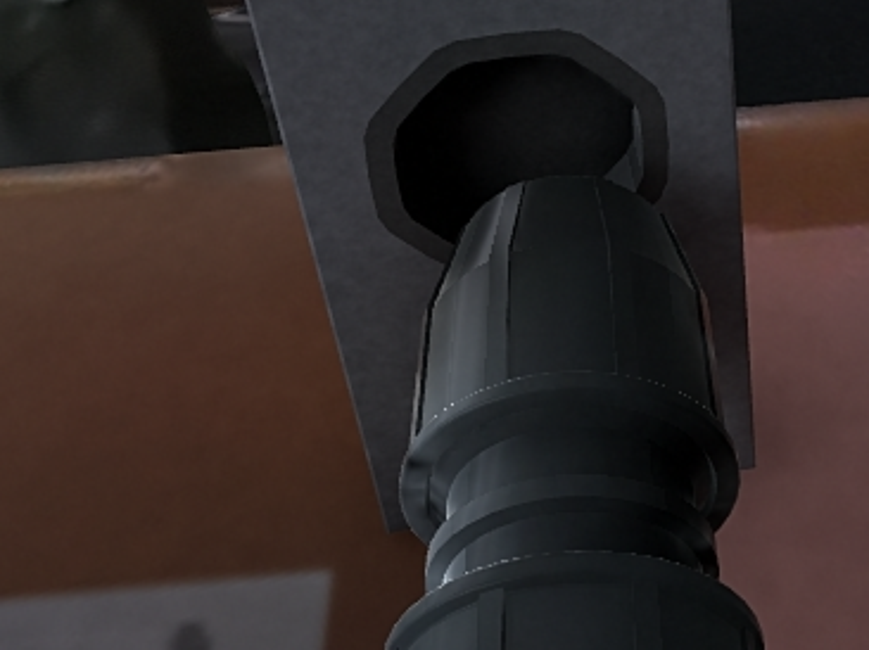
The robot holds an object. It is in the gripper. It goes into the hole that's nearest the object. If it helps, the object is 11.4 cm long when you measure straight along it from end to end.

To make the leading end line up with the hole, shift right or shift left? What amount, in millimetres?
Left, 6 mm
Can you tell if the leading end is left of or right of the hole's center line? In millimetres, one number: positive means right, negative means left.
6
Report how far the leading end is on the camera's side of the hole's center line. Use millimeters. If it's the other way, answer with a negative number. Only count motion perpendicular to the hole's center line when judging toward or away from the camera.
-12
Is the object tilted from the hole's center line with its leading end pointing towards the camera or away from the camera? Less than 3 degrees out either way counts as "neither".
Towards
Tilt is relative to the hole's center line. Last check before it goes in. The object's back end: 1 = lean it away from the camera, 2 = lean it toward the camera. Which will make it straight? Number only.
2
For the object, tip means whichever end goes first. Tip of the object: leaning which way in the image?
Right
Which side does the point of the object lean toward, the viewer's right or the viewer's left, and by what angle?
The viewer's right, 5.3°
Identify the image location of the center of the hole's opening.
[520, 160]
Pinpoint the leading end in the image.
[566, 245]
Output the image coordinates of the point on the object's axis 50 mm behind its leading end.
[572, 522]
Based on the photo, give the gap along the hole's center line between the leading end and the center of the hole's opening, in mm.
9 mm
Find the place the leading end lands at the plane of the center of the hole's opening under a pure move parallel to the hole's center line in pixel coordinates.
[560, 209]
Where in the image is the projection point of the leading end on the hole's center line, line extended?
[524, 195]
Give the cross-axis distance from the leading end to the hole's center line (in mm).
13 mm
